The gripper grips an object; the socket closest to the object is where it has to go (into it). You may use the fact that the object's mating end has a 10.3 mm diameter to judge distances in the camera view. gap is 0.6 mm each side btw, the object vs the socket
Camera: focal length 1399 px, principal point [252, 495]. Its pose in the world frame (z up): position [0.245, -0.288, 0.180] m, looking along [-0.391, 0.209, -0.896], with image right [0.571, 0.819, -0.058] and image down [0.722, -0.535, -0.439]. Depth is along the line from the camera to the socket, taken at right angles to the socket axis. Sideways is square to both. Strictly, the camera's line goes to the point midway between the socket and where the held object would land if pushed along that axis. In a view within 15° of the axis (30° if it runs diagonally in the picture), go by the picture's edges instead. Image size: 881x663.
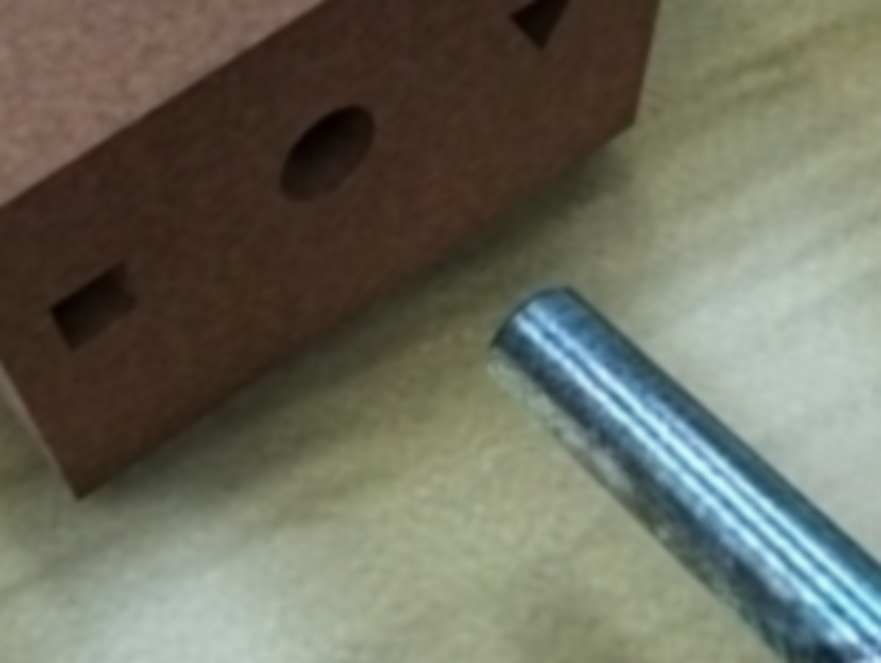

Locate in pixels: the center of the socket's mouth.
[327, 155]
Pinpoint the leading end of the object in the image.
[528, 331]
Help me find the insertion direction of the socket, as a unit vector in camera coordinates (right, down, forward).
[-0.57, -0.72, 0.39]
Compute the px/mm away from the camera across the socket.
5.4
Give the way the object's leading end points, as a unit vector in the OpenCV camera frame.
[-0.57, -0.68, 0.47]
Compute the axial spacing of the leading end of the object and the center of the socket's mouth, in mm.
28 mm
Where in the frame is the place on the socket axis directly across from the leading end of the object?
[516, 354]
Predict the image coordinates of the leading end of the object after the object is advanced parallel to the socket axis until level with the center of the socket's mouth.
[335, 130]
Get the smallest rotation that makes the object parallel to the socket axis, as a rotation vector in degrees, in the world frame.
[0, 5, 0]
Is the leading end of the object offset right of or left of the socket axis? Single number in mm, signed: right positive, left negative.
2
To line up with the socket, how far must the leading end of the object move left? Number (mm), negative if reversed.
2
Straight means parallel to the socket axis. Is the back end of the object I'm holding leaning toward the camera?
Yes.
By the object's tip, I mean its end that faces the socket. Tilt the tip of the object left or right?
Right
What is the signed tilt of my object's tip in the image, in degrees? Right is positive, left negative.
-3°
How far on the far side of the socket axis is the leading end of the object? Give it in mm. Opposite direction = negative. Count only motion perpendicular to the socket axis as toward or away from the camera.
-2
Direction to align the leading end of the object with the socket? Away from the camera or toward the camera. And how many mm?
Away, 2 mm
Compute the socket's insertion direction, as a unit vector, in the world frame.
[-1.00, 0.00, 0.00]
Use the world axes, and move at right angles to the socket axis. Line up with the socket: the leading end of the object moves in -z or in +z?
-z
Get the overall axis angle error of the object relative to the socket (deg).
5°
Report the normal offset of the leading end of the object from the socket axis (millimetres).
3 mm
